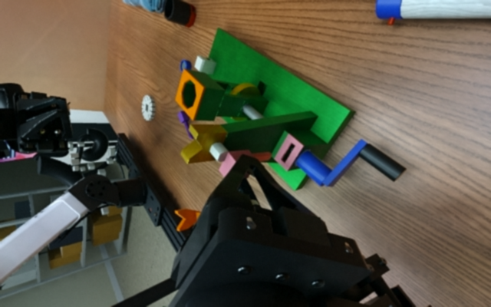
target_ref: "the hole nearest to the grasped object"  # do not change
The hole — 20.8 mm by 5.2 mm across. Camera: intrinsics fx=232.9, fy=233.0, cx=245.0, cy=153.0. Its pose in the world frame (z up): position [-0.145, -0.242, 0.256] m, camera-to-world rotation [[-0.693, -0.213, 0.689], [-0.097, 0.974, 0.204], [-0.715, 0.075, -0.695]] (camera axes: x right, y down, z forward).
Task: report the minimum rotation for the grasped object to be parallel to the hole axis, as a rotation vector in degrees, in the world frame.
[0, -1, 0]

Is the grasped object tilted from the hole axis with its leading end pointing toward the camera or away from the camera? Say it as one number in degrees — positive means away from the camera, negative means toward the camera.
-1

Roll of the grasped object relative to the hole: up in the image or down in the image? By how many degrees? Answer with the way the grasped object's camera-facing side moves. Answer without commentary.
down, 3°

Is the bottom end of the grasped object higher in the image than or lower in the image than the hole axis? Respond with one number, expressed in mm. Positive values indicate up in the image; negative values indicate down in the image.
-5.4

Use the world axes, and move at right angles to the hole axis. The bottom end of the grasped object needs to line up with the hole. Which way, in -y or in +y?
-y

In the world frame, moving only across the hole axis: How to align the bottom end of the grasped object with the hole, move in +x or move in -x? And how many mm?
-x, 0.6 mm

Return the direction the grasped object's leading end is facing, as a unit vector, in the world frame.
[-0.02, 0.00, -1.00]
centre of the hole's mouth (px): (287, 152)
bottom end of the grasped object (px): (266, 161)
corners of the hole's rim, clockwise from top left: (291, 142), (295, 145), (284, 162), (281, 159)
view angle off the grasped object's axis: 42°
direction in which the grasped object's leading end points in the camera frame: [0.73, -0.07, 0.68]
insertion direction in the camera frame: [0.71, -0.07, 0.70]
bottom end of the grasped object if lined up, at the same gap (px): (268, 155)
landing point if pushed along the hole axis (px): (286, 158)
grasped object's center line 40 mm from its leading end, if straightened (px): (233, 166)
